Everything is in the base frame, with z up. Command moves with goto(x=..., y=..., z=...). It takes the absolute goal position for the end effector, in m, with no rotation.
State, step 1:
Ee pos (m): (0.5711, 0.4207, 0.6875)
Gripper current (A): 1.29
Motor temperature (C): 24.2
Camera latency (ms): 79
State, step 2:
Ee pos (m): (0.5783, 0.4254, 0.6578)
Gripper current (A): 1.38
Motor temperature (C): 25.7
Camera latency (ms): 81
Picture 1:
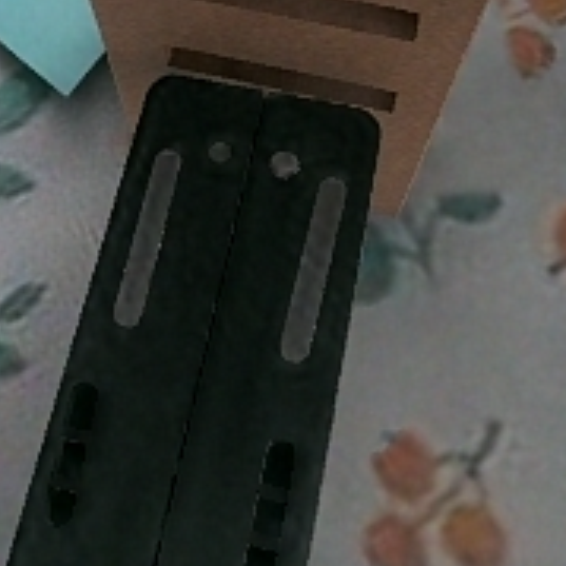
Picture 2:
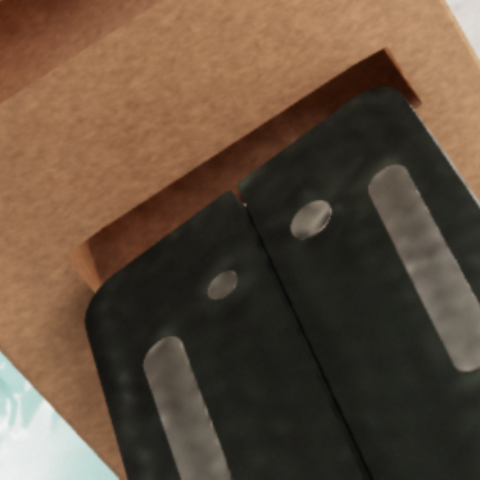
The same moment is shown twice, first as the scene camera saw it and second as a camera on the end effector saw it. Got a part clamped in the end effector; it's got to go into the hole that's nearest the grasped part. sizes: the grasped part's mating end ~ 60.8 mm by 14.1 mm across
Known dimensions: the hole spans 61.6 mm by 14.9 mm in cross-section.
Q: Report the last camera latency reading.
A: 81 ms
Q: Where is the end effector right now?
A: (0.5783, 0.4254, 0.6578)
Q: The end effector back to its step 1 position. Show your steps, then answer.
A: Now at (0.5783, 0.4254, 0.6578)
Move by (-0.0072, -0.0047, 0.0297)
x: 0.5783 - 0.0072 = 0.5711
y: 0.4254 - 0.0047 = 0.4207
z: 0.6578 + 0.0297 = 0.6875
So: goto(x=0.5711, y=0.4207, z=0.6875)
